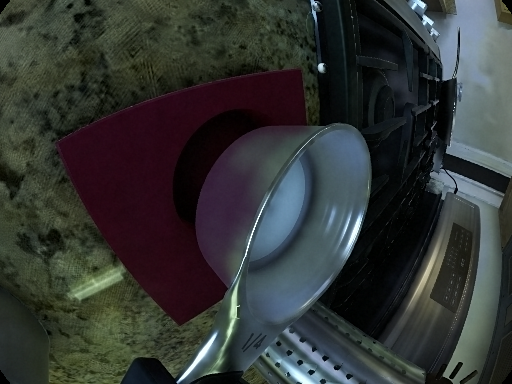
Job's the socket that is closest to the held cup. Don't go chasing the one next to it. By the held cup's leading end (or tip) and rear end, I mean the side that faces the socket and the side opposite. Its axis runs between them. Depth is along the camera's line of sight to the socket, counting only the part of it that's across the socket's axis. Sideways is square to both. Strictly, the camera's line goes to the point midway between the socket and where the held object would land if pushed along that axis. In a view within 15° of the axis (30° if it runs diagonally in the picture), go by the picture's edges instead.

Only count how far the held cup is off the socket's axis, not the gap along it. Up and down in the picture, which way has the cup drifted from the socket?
Down
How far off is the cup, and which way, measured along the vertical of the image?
4 mm toward the bottom
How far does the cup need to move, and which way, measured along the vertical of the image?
4 mm toward the top
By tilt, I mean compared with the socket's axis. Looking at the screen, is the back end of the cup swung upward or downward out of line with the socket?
upward
